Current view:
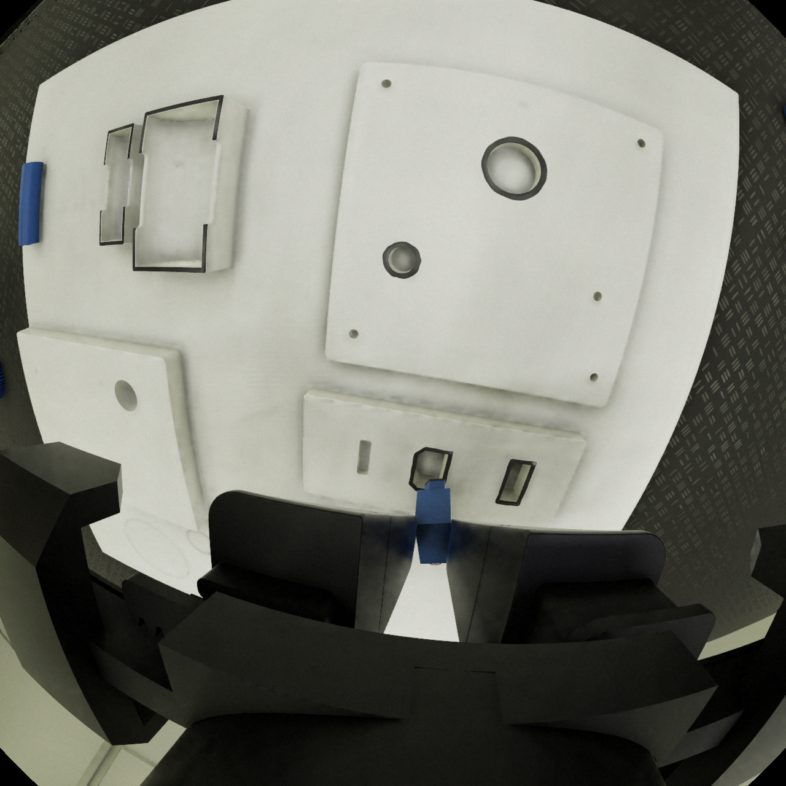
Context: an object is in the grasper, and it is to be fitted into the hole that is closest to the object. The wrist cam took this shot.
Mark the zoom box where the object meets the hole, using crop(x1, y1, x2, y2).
crop(370, 440, 530, 600)
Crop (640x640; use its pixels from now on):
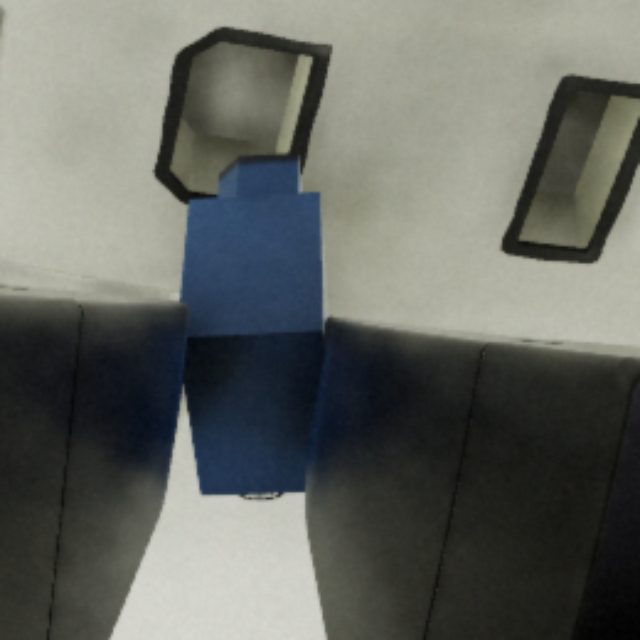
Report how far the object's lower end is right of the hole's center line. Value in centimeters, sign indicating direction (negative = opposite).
0.3
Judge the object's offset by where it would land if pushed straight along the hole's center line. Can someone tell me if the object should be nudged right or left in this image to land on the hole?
It should be nudged left.
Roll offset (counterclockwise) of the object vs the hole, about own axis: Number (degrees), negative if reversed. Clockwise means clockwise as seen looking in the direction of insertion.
16
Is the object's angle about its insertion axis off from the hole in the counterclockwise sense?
Yes.
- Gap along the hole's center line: 0.8 cm
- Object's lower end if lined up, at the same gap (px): (234, 175)
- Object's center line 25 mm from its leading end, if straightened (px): (257, 400)
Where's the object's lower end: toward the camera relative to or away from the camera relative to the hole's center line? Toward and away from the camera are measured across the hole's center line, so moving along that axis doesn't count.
Away
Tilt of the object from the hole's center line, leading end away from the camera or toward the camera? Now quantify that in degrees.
Toward, 1°
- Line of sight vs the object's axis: 41°
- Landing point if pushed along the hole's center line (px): (266, 170)
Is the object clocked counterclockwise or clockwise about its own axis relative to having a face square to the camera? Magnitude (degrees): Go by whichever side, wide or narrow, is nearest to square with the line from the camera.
Counterclockwise, 5°
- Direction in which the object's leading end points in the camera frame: [0.11, -0.42, 0.90]
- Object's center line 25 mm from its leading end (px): (259, 404)
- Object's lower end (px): (264, 219)
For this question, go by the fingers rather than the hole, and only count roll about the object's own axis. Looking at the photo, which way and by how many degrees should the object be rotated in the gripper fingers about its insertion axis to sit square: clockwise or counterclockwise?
clockwise, 10°
